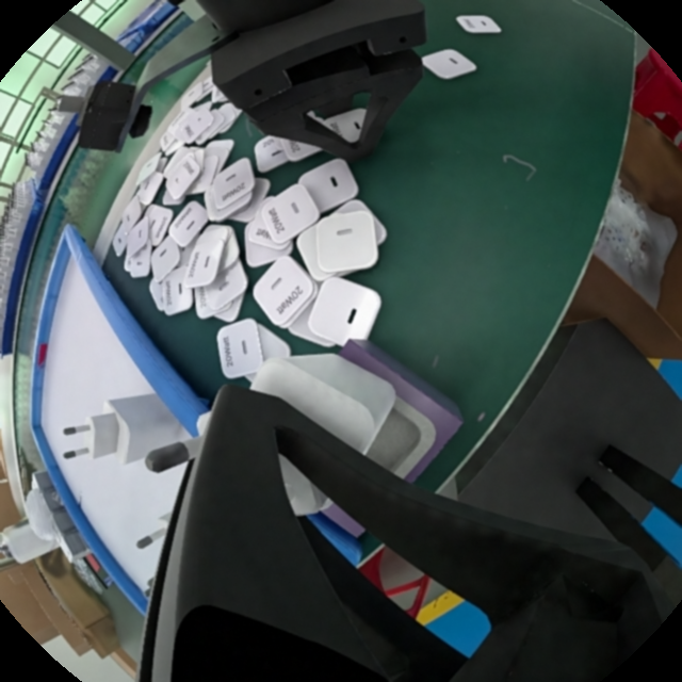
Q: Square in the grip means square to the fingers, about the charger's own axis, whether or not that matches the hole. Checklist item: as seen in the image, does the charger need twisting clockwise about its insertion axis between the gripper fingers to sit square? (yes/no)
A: Yes
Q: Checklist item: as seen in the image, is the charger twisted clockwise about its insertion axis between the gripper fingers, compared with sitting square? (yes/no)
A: No
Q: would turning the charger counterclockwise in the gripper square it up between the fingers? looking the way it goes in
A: no
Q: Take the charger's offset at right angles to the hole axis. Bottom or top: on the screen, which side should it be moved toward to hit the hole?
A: bottom
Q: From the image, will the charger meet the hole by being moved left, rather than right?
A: No
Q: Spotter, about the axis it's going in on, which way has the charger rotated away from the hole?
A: Counterclockwise
